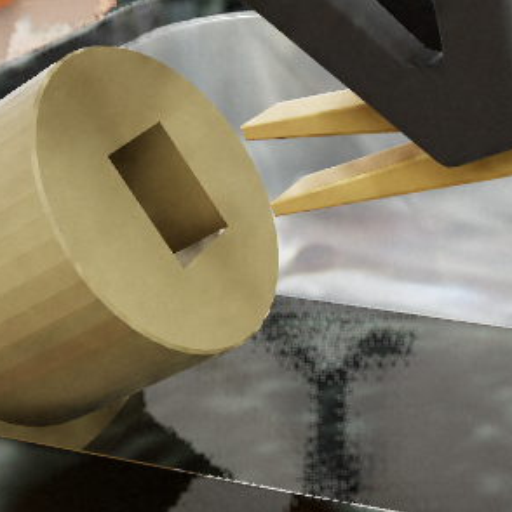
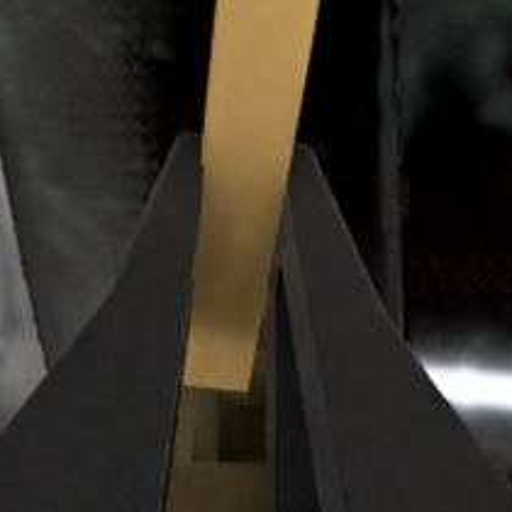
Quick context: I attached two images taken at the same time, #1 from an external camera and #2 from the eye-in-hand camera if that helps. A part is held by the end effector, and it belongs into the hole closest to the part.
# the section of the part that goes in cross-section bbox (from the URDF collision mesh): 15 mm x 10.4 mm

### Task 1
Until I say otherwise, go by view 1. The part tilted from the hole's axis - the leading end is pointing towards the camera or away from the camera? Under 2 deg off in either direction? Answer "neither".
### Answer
Away
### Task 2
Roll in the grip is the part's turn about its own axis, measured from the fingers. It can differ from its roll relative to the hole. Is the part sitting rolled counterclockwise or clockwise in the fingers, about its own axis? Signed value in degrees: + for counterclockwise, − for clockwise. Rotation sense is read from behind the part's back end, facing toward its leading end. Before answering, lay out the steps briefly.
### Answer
Across its leading end, its midline runs from (259, 114) to (292, 202)
Square in the fingers, that would run from (257, 115) to (293, 201)
So it's rolled about 3° clockwise
Answer: -3
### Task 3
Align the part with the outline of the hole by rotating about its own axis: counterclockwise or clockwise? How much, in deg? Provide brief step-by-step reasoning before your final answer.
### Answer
Across its leading end, its midline runs from (259, 114) to (292, 202)
Matched to the hole, that would run from (258, 114) to (293, 202)
So it's rolled about 1° clockwise
Answer: 1 deg counterclockwise
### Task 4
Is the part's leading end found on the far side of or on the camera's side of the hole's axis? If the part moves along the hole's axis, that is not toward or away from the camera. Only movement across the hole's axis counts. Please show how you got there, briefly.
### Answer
View 1: leading end at (276, 159), hole at (171, 192)
View 2: leading end at (217, 348), hole at (241, 405)
Let g be the gap along the axis, d the offset away from view 1's camera, and s the offset downward in view 1
s ≈ 3.3 mm
In view 1 it looks 16.4 mm out along the axis: 0.8 g + 0.59 d - 0.01 s = 16.4
In view 2 it looks -0.7 mm across the axis (right is positive): -0.9 d + 0.44 s = -0.7
Solving: g = 18.8 mm, d = 2.4 mm
Answer: Far side
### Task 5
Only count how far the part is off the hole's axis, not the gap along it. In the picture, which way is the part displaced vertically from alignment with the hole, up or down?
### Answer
Down
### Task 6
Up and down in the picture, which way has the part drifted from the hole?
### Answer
Down
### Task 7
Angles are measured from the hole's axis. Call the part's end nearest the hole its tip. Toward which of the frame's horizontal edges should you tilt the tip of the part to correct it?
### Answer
Toward the bottom edge
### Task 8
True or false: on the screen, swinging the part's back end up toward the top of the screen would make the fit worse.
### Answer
False
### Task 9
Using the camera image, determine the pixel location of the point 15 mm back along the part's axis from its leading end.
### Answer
(355, 144)
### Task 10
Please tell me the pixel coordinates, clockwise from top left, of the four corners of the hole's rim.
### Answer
(107, 155), (159, 121), (228, 226), (183, 269)
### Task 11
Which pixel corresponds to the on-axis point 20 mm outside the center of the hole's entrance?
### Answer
(265, 140)
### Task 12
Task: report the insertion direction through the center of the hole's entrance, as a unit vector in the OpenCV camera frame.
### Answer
[-0.80, 0.41, 0.43]
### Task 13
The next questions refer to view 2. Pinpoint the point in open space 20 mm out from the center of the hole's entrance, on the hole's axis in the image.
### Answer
(228, 366)
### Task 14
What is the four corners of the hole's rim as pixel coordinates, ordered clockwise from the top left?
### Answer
(198, 349), (289, 350), (287, 462), (190, 461)
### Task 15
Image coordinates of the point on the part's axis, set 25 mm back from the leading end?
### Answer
(231, 250)
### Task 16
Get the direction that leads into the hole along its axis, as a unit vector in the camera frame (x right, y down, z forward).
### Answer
[0.09, 0.65, 0.76]
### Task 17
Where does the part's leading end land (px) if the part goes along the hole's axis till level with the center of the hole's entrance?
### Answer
(230, 386)
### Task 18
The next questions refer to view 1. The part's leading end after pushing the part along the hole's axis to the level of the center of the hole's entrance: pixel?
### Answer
(189, 206)
